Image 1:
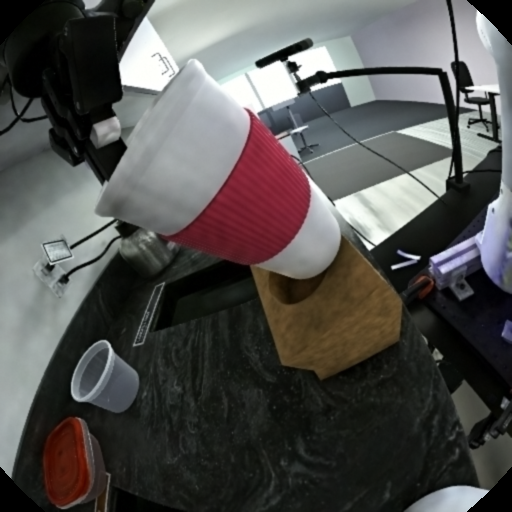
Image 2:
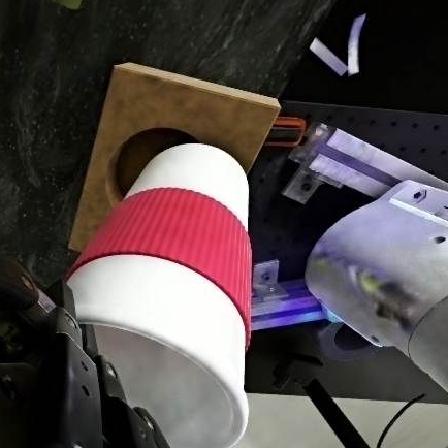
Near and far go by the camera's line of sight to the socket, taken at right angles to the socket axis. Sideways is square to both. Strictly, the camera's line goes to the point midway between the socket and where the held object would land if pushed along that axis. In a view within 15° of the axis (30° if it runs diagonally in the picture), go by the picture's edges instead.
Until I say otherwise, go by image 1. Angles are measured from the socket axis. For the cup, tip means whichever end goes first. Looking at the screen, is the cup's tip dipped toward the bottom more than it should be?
No
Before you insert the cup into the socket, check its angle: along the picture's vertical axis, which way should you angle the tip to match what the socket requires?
Down
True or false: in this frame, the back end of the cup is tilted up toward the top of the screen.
False
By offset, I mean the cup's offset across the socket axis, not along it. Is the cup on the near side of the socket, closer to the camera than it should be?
Yes
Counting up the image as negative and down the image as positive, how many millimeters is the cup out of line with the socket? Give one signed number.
-23 mm
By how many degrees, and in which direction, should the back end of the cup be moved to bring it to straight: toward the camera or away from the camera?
13°, away from the camera
